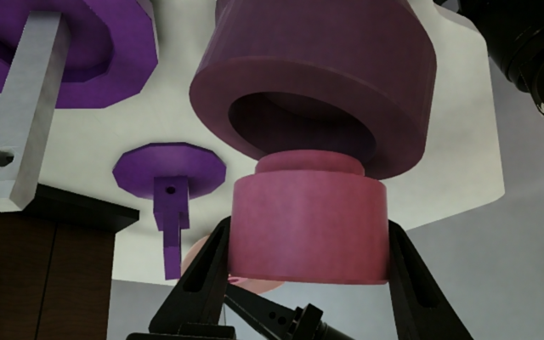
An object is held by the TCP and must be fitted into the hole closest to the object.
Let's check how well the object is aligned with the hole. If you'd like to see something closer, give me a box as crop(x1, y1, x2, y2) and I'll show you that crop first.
crop(170, 0, 480, 310)
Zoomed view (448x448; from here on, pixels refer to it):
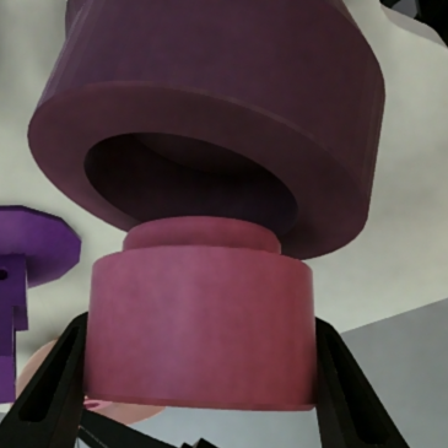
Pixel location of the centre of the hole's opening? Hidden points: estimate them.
(187, 197)
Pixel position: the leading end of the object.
(200, 239)
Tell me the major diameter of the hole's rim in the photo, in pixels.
221
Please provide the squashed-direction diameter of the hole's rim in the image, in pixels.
98
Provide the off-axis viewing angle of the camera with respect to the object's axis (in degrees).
74
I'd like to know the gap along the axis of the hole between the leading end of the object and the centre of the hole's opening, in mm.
11.3
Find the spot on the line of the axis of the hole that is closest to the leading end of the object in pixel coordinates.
(178, 226)
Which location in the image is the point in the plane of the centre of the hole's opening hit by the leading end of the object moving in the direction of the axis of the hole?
(207, 212)
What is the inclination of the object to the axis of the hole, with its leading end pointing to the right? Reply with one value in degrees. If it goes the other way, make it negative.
-14
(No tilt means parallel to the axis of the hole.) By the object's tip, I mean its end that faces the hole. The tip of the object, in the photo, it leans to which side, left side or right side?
left
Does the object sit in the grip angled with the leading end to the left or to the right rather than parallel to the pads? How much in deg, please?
0 deg
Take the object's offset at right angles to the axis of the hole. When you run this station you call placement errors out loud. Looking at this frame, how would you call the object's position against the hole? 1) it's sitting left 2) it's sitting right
2
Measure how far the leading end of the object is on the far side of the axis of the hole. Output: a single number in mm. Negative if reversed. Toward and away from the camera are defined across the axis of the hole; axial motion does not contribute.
7.3
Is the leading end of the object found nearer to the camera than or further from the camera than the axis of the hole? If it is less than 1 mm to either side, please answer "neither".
Further
